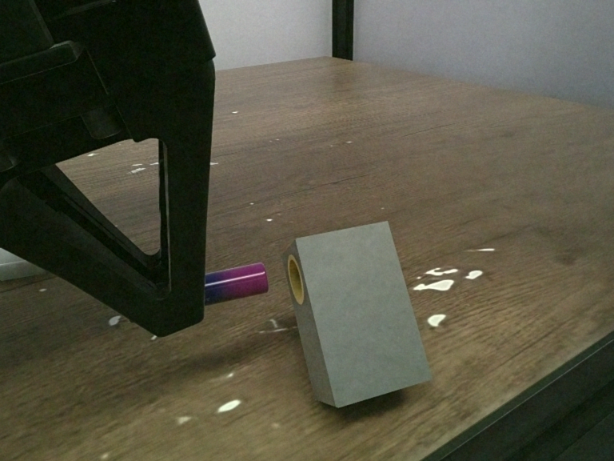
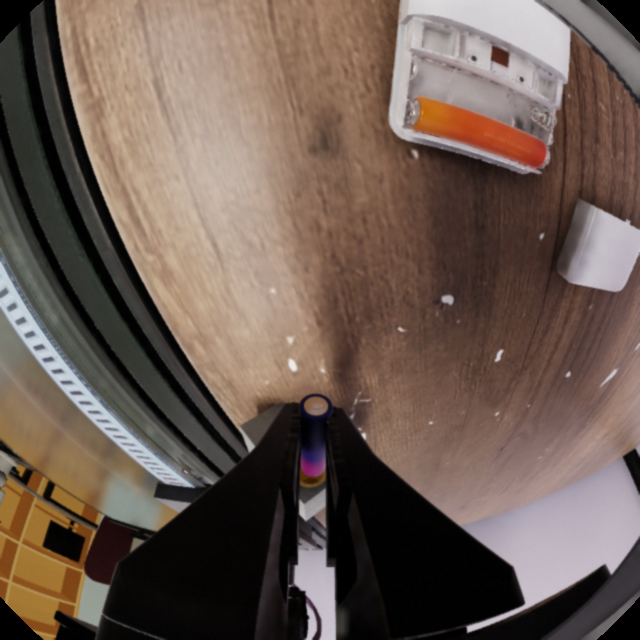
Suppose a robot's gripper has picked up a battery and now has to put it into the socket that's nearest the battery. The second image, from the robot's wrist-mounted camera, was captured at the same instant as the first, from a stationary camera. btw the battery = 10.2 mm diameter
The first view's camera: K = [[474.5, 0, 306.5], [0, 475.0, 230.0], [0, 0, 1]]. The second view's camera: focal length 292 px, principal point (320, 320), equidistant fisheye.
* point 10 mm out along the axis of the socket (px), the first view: (266, 285)
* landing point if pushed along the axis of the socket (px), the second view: (313, 474)
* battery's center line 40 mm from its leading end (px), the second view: (315, 412)
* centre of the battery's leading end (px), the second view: (313, 466)
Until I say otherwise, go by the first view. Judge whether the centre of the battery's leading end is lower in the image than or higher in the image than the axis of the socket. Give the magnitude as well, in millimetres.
higher, 3 mm
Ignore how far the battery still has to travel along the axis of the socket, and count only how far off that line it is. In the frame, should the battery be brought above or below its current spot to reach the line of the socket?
Below
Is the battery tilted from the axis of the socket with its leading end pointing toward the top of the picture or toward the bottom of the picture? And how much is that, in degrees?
0°
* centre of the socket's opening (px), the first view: (295, 279)
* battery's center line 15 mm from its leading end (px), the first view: (220, 286)
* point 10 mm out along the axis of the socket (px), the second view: (309, 461)
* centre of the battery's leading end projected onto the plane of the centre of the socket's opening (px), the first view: (293, 271)
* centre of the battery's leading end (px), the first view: (265, 277)
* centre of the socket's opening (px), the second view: (309, 470)
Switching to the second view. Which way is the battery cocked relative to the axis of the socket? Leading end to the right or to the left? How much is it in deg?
left, 1°
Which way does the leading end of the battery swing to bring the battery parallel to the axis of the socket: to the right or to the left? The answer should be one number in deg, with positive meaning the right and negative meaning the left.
1
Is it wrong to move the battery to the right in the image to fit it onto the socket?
Yes
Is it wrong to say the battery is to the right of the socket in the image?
No
